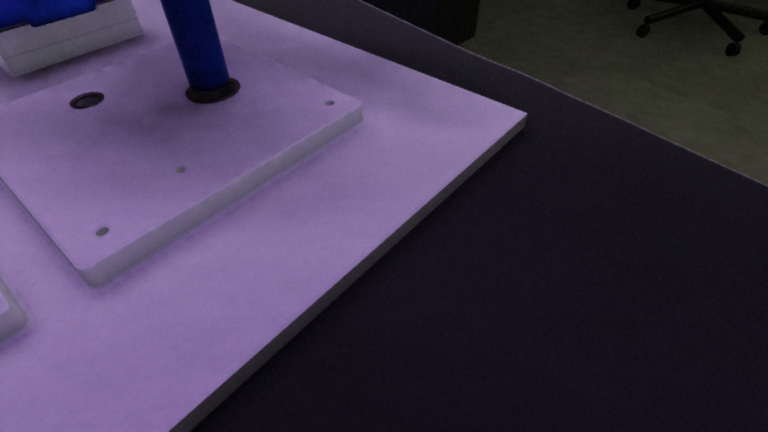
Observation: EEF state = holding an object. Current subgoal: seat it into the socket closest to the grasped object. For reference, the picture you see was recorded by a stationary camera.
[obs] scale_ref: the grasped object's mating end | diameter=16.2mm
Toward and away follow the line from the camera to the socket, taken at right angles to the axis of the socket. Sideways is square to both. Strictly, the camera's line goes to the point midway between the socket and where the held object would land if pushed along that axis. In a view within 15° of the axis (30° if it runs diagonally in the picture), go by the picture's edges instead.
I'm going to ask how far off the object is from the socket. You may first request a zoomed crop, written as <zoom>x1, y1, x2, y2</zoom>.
<zoom>120, 0, 270, 150</zoom>
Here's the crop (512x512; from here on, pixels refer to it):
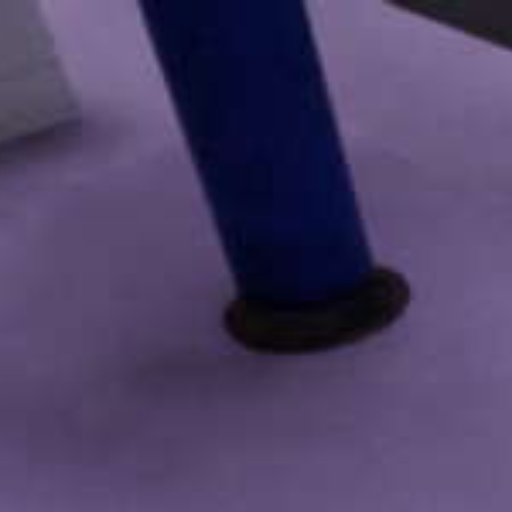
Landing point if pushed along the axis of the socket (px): (313, 299)
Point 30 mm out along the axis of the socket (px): (236, 48)
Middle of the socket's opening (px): (318, 305)
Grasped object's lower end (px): (308, 284)
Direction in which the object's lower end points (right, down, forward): [-0.01, 0.70, 0.71]
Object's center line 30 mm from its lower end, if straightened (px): (224, 24)
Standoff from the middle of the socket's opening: 2.0 mm

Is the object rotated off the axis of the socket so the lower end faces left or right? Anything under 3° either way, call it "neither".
neither
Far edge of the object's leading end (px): (299, 255)
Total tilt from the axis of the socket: 1.1°
